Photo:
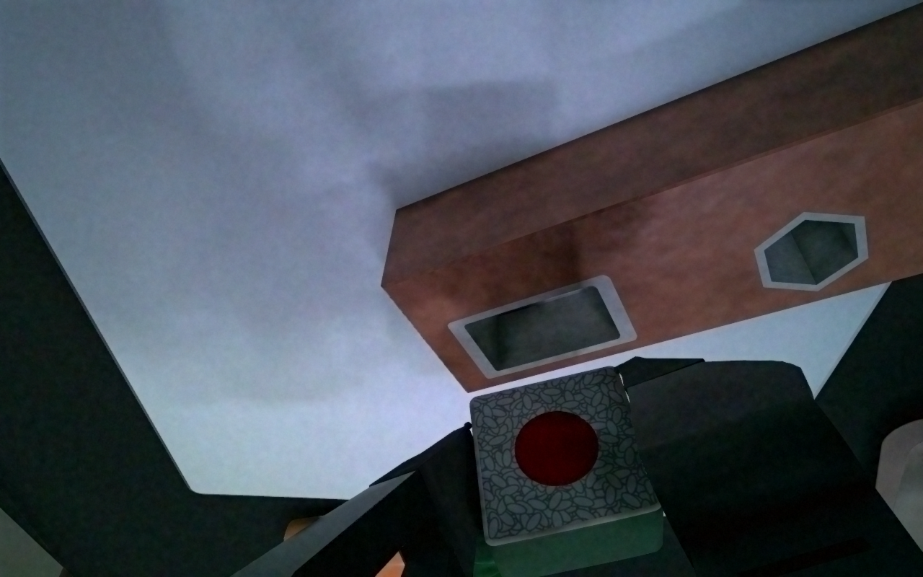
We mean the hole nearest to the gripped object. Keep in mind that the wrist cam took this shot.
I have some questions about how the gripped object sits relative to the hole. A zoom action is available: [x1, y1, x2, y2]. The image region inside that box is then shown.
[320, 137, 760, 577]
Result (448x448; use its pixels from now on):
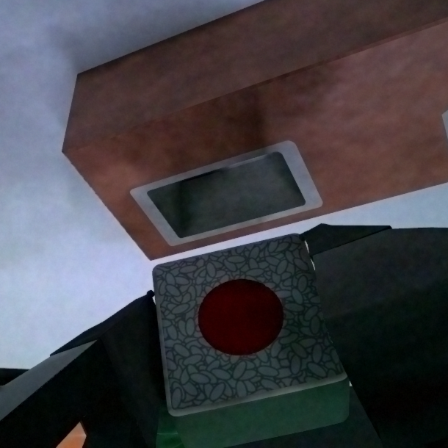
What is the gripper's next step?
Tilt the gripped object's back end 9.4° left, pivoting on its leading end. Twist it 14.4° counterclockwise, as seen from its back end. Then guide it straight in.
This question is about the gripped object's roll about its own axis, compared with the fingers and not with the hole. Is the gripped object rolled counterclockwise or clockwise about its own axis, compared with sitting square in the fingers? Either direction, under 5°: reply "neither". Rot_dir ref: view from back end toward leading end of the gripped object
clockwise
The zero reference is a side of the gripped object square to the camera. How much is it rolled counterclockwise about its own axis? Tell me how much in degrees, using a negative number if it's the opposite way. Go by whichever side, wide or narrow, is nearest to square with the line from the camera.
-0.9
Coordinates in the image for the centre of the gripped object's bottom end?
(230, 270)
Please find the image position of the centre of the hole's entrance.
(226, 197)
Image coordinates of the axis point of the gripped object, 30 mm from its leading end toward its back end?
(259, 385)
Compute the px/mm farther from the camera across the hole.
2.4
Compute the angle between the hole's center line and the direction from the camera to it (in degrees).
48.1°
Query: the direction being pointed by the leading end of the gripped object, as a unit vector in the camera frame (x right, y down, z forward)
[-0.12, -0.70, 0.70]
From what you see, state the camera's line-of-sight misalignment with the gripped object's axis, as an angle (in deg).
56.8°
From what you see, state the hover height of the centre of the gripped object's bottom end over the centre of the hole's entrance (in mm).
24.1 mm
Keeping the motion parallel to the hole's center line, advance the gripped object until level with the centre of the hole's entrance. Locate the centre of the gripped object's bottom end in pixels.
(226, 197)
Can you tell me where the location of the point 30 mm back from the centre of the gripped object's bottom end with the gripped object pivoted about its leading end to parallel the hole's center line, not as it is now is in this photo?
(236, 385)
